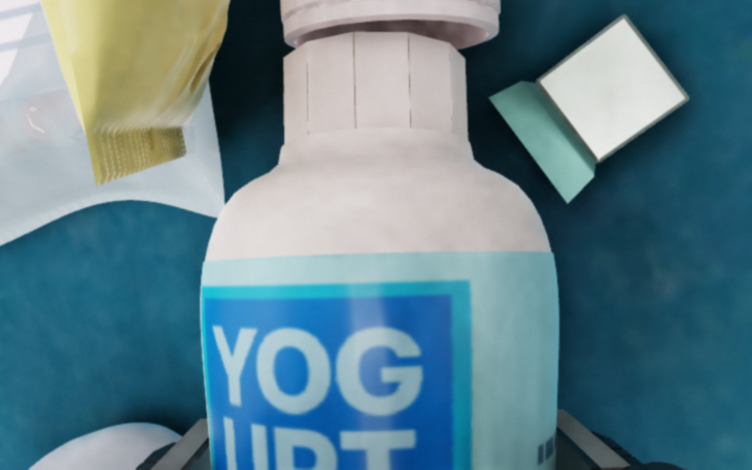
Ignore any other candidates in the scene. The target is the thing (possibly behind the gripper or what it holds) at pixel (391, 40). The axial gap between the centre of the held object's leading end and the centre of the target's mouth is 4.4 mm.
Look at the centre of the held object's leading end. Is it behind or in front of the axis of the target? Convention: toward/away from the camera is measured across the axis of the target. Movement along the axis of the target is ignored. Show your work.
Leading end at (373, 66), target at (391, 40)
Gap along the axis ≈ 4.4 mm
Pushed straight in, it lands at (372, 43)
Its miss has a component of 2.4 px away from the viewer
Scale that way ≈ 0.95 px/mm
Offset = 2.4 / 0.95 = 2.5 mm
Answer: Behind
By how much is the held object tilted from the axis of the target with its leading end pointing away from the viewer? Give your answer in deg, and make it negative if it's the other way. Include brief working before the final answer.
If it were straight, the held object would be seen about 82° from end-on
It's seen about 71° from end-on
Its back end leans 82 - 71 = 11° toward the viewer, so its leading end points away from the viewer
Answer: 11
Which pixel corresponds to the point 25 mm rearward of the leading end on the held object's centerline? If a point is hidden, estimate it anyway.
(377, 190)
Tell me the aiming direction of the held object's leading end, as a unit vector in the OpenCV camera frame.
[-0.03, -1.00, 0.09]
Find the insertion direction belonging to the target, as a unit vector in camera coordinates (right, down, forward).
[-0.04, -0.99, -0.11]
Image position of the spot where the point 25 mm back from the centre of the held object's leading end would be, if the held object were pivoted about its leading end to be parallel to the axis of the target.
(378, 191)
